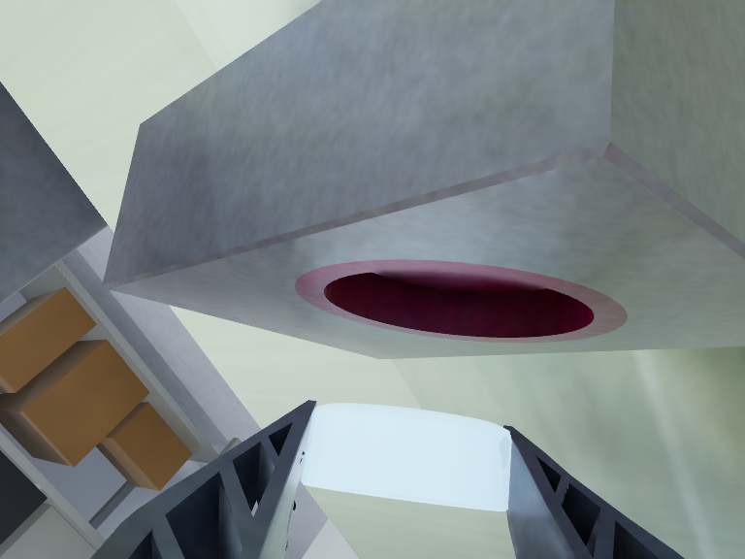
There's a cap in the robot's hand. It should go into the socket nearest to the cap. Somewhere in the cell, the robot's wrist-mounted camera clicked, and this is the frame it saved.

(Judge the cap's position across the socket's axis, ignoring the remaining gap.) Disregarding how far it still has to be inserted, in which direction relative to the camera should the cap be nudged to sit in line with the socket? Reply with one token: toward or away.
toward
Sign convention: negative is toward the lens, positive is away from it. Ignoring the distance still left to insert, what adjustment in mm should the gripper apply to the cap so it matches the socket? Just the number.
-21.7
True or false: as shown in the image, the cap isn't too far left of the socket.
False
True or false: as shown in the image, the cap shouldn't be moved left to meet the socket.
True
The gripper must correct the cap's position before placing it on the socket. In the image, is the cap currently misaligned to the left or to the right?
To the left
